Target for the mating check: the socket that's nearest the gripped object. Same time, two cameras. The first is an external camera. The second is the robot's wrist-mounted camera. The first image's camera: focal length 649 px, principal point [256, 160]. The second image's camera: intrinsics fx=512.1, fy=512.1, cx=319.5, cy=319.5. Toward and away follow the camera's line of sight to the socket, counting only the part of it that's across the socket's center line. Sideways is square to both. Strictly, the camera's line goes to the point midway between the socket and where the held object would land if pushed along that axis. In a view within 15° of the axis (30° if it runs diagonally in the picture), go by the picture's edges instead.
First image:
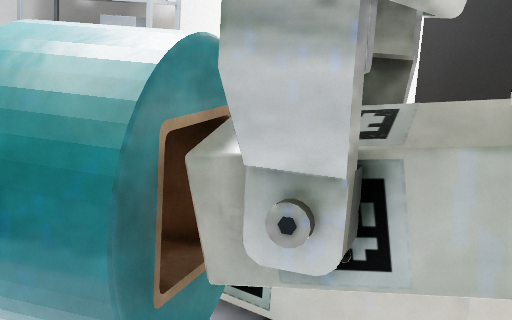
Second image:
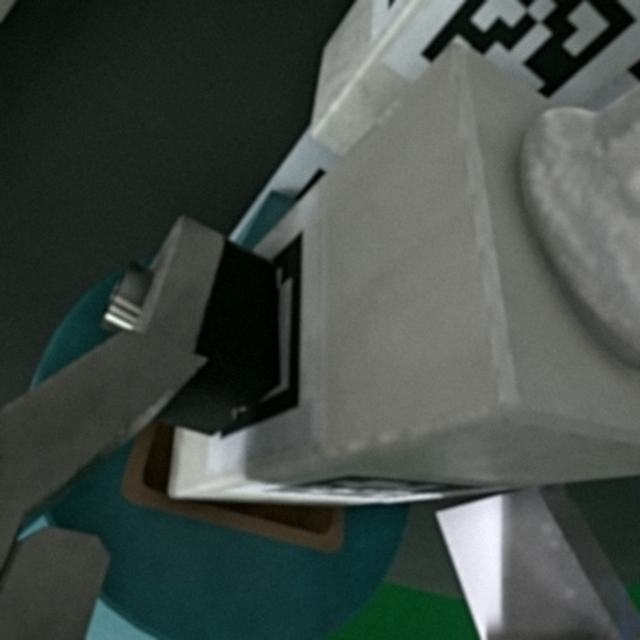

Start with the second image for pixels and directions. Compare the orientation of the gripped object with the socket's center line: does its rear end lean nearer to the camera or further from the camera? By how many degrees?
Nearer, 6 degrees
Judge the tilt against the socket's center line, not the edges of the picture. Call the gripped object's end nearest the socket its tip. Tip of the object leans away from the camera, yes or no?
Yes
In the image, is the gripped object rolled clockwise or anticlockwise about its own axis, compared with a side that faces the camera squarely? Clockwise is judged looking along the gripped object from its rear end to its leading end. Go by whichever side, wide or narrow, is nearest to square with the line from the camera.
Clockwise
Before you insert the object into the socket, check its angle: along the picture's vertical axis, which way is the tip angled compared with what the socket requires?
Up
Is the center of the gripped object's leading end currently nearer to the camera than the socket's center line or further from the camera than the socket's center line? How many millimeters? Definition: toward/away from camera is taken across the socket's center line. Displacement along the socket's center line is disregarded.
Nearer, 2.2 mm
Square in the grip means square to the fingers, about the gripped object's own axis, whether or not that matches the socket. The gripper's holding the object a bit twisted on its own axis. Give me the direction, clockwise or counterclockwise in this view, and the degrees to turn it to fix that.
Clockwise, 11°
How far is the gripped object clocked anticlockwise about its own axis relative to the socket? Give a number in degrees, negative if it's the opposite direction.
+11
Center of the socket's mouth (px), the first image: [197, 197]
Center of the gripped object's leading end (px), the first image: [221, 193]
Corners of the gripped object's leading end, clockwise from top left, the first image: [182, 155], [234, 111], [253, 223], [207, 285]
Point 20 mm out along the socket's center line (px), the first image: [281, 211]
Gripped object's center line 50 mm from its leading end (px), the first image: [450, 193]
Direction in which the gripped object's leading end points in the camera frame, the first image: [-0.93, 0.02, 0.35]
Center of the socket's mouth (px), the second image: [259, 417]
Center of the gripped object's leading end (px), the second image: [262, 411]
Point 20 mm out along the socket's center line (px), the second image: [316, 374]
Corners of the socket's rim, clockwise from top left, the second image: [193, 306], [343, 369], [330, 537], [137, 486]
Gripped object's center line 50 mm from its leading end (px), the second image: [487, 309]
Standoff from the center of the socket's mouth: 5.2 mm
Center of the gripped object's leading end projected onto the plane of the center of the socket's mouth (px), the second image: [249, 421]
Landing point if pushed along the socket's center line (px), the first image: [200, 190]
